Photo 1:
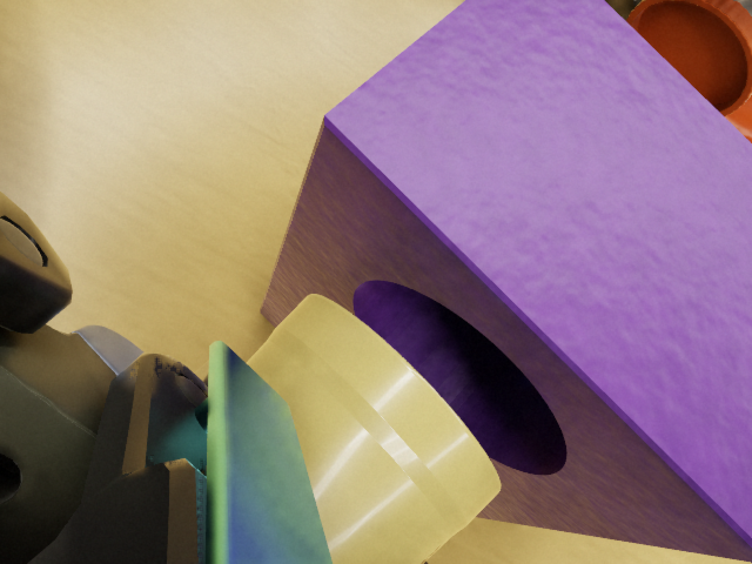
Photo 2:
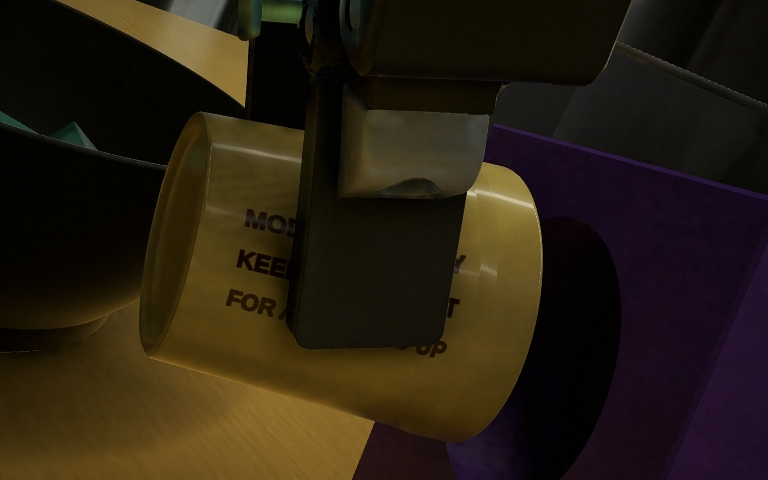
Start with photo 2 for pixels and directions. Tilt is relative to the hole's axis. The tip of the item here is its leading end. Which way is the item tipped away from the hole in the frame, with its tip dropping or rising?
rising

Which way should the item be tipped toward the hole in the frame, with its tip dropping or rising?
dropping

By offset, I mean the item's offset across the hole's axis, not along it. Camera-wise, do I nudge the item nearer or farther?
nearer

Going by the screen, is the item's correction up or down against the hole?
The correction is down on the screen.

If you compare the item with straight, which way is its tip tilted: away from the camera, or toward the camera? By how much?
Toward the camera, 3 degrees
